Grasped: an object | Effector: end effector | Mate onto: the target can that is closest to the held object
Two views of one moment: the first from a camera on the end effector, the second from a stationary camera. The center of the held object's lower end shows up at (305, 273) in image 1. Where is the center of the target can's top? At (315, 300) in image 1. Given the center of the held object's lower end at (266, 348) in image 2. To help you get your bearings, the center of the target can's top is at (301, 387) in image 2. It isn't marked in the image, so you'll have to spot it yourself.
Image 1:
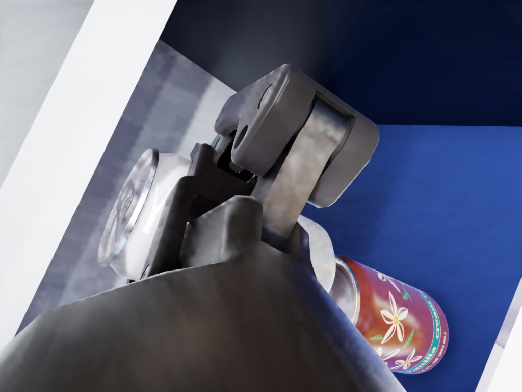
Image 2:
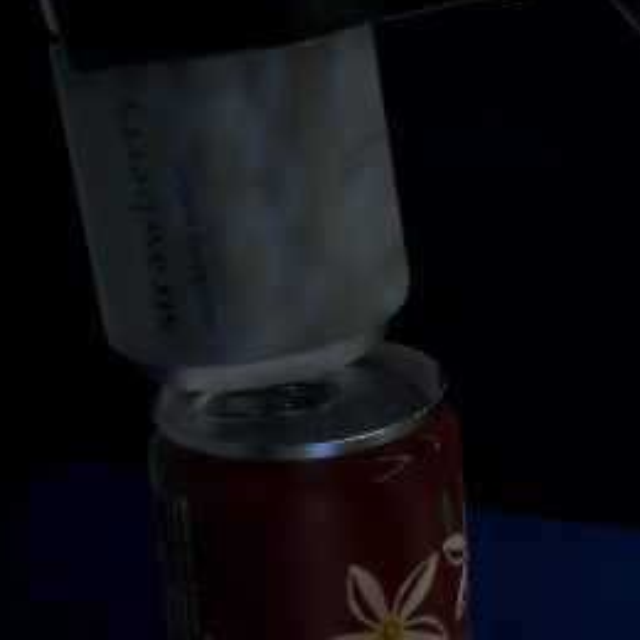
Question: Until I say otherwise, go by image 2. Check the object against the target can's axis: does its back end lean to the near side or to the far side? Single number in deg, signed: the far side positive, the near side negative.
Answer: 2.5
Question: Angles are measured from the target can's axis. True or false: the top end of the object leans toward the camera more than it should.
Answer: False
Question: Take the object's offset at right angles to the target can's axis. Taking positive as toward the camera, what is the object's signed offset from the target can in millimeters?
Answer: -15.0 mm
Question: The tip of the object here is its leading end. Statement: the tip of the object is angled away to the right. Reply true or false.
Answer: true
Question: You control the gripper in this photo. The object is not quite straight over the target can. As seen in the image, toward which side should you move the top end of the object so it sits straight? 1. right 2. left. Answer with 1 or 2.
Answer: 1
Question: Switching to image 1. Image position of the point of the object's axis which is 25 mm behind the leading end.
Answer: (272, 260)
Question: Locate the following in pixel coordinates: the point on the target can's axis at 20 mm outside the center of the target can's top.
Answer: (289, 292)
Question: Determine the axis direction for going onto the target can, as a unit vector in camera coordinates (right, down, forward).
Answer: [0.75, 0.37, 0.55]
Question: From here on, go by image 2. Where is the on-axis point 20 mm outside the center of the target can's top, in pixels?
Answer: (293, 284)
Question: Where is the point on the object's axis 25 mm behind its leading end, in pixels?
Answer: (244, 222)
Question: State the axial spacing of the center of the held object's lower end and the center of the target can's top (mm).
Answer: 2.5 mm
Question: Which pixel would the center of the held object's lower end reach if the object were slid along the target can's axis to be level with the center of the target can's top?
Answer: (267, 360)
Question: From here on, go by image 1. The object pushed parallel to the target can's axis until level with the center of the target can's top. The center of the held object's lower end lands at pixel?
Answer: (308, 274)
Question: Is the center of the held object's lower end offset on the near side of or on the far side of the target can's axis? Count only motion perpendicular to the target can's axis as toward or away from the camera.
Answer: far side
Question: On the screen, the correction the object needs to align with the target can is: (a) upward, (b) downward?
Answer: (b) downward
